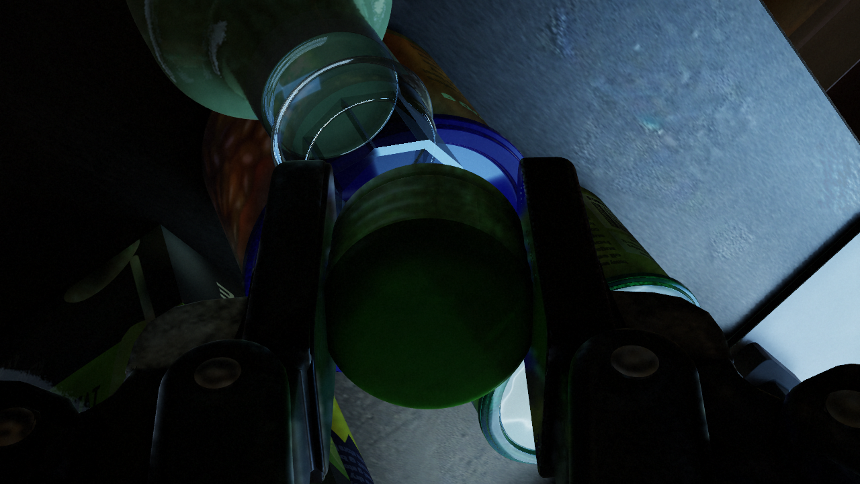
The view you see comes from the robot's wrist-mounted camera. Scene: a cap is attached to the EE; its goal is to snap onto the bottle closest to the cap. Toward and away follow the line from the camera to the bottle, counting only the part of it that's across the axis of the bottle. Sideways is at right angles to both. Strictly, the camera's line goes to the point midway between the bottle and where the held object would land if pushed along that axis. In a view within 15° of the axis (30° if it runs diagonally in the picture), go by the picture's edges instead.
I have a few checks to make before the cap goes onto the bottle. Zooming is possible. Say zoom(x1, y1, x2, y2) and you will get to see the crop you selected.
zoom(300, 50, 680, 430)
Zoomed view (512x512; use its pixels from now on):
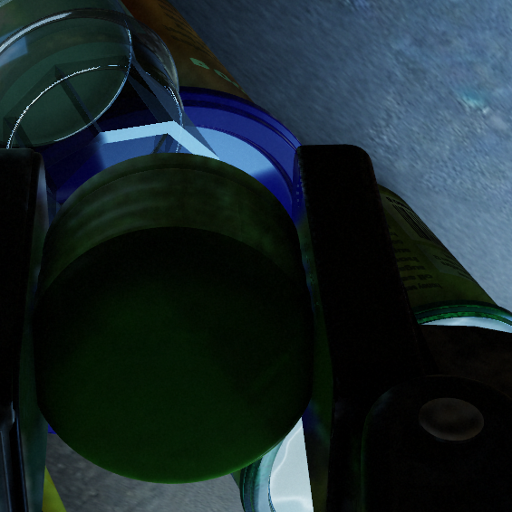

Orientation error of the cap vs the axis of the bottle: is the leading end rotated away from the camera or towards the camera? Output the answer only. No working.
Away

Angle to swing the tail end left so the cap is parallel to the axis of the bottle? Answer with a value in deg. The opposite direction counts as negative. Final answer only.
-13
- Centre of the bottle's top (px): [131, 204]
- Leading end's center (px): [172, 275]
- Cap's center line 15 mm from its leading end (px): [172, 348]
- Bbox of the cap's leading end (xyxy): [40, 151, 304, 389]
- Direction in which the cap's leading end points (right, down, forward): [0.00, -0.42, 0.91]
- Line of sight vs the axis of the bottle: 42 degrees
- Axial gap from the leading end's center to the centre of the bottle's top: 11.9 mm
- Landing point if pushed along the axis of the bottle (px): [128, 205]
